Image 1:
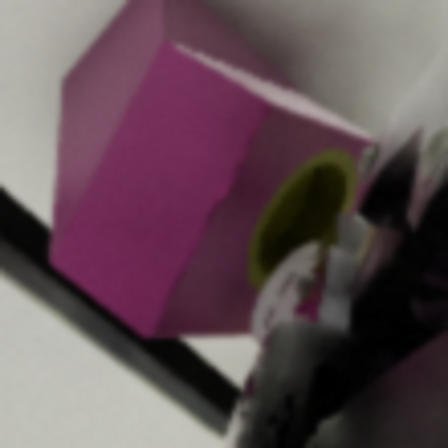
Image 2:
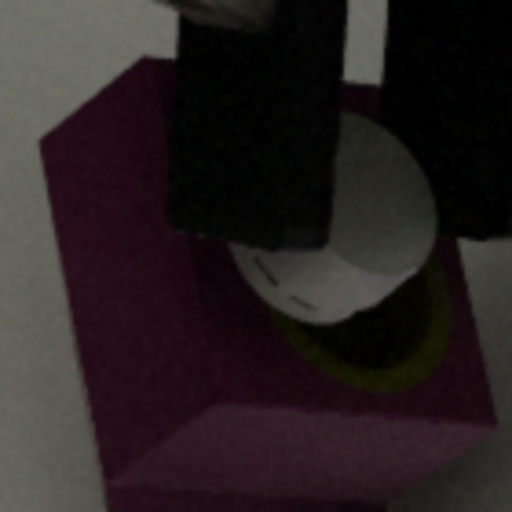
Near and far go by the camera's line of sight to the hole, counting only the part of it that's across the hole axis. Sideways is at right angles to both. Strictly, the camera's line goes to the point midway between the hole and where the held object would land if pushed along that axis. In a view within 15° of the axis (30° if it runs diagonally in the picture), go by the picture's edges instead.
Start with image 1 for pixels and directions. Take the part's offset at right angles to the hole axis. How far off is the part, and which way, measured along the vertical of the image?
11.5 mm toward the bottom
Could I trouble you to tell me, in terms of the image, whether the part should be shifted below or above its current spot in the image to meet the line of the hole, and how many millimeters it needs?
Above, 11.5 mm
